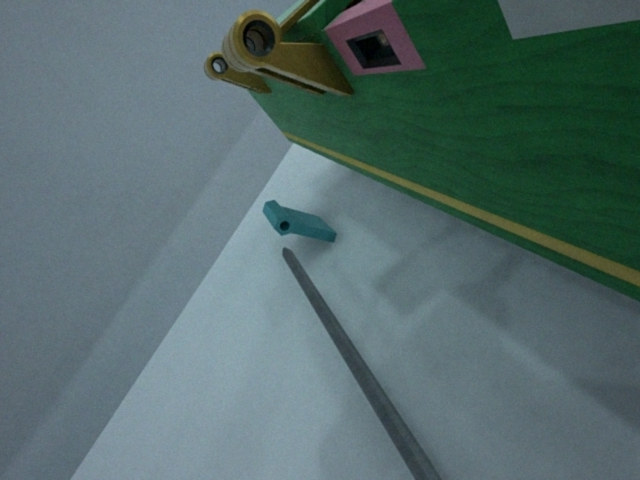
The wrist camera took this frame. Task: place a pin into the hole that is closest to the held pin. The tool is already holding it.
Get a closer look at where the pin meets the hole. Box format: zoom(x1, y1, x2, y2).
zoom(240, 200, 340, 300)
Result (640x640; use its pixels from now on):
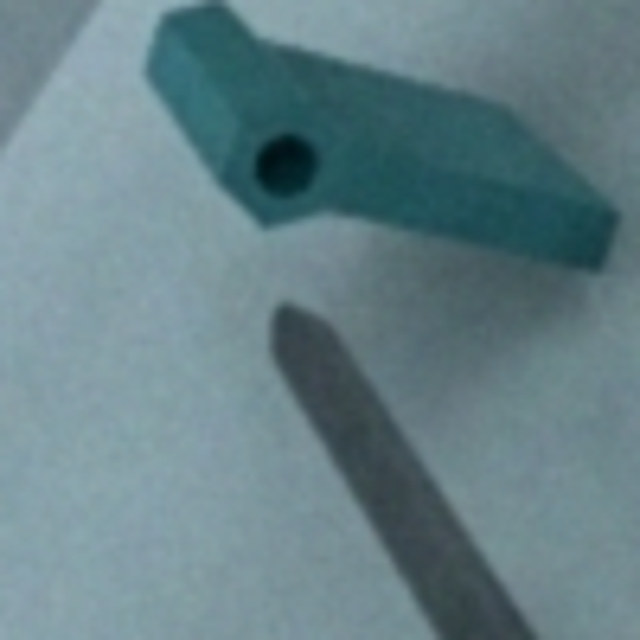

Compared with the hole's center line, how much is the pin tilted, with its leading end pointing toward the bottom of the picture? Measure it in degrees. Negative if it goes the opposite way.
-3

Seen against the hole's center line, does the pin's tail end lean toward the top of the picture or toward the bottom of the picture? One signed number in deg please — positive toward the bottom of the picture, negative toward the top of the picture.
3

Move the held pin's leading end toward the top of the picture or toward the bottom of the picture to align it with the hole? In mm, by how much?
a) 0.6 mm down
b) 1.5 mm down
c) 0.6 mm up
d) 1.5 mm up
d

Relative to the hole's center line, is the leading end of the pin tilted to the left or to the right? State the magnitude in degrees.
Left, 1 deg

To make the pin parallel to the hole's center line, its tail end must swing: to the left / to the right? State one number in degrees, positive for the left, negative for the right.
1

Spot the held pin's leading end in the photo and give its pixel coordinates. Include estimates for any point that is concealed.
[284, 314]

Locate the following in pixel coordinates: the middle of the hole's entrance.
[286, 166]

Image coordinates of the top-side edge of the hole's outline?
[285, 134]

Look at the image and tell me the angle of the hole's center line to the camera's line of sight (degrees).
23 deg

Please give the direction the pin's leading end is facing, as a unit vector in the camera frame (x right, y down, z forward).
[-0.34, -0.39, 0.85]

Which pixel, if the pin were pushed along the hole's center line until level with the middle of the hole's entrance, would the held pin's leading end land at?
[203, 189]

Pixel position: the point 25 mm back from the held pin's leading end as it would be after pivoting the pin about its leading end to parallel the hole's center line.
[359, 431]
